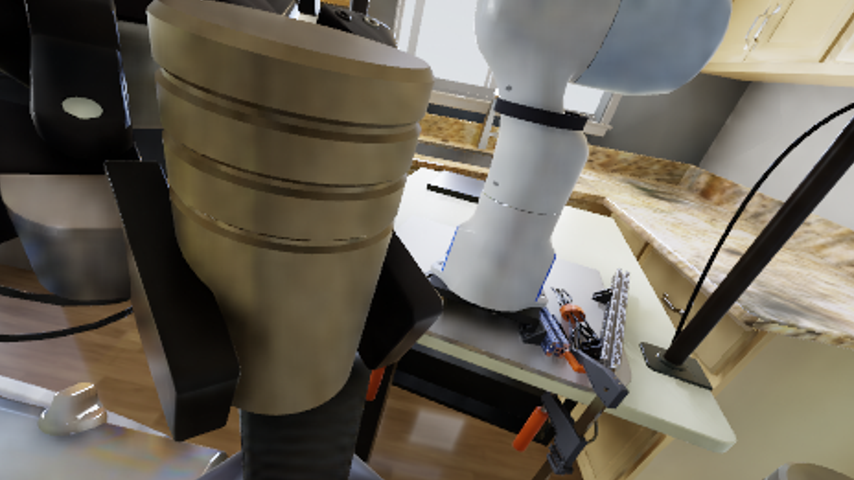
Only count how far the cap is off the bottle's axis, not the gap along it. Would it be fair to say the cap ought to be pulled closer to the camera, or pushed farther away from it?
pushed
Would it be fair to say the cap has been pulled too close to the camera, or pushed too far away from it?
pulled
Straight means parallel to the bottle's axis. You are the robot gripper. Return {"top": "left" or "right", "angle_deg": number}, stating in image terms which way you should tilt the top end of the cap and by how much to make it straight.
{"top": "left", "angle_deg": 3}
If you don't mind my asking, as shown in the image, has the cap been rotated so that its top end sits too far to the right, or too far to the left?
Its top end sits 3° too far to the right.
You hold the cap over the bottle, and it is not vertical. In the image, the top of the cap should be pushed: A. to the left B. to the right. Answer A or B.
A
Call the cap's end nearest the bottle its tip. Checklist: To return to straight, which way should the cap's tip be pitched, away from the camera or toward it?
The tip should be pitched 5° toward the camera.
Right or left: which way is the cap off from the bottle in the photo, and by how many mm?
Left, 5.9 mm
